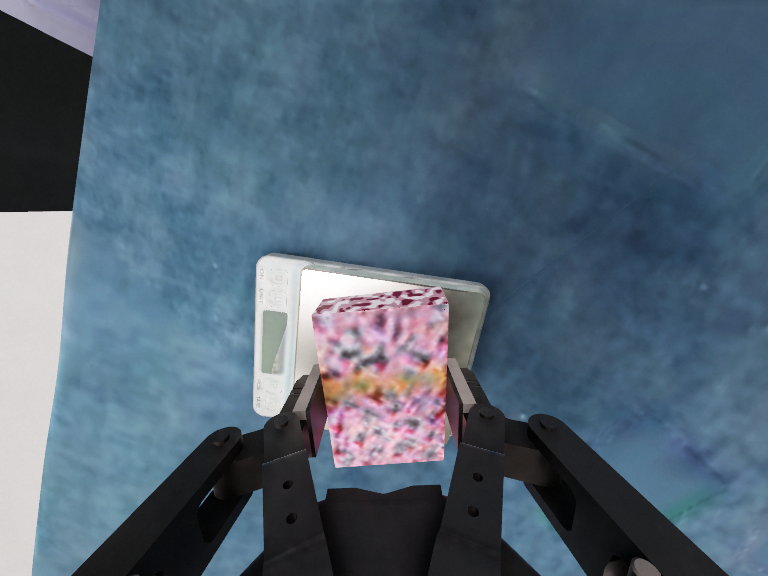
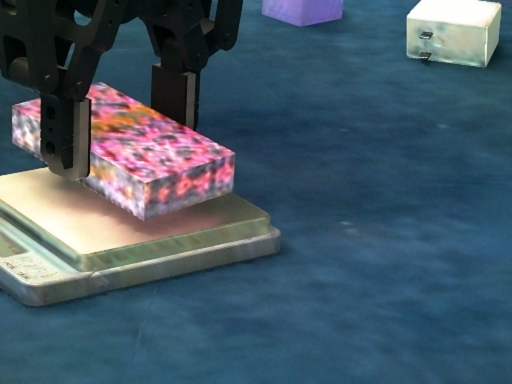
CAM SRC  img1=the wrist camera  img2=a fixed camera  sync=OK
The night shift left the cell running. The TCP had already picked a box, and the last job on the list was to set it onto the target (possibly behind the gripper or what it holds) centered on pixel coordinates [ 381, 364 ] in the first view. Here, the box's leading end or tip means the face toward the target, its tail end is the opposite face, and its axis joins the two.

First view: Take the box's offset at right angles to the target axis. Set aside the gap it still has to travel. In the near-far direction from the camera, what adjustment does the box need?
Move it farther from the camera.

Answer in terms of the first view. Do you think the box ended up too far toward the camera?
Yes

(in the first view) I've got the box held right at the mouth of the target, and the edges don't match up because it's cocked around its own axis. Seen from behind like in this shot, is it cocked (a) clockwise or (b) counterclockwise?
b

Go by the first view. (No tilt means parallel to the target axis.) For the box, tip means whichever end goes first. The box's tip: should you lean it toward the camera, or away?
away

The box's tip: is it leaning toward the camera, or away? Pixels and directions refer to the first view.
toward

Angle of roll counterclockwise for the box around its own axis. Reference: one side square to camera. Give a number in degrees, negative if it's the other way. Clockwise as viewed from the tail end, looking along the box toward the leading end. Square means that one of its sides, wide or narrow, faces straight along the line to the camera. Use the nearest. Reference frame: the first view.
+3

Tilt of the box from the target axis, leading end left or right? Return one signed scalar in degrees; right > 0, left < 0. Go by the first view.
-1
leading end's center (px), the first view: (385, 371)
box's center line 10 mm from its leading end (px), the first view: (385, 384)
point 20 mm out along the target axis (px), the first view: (380, 386)
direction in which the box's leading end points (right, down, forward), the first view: [-0.01, -0.38, 0.92]
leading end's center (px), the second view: (119, 166)
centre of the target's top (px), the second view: (120, 197)
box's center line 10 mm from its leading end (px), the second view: (121, 146)
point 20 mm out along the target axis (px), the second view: (121, 156)
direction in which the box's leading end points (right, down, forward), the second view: [-0.14, 0.90, 0.42]
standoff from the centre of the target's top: 13 mm
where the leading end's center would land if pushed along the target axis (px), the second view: (118, 193)
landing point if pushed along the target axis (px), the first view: (385, 358)

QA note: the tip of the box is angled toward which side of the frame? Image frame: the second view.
Left

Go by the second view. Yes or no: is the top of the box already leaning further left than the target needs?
no
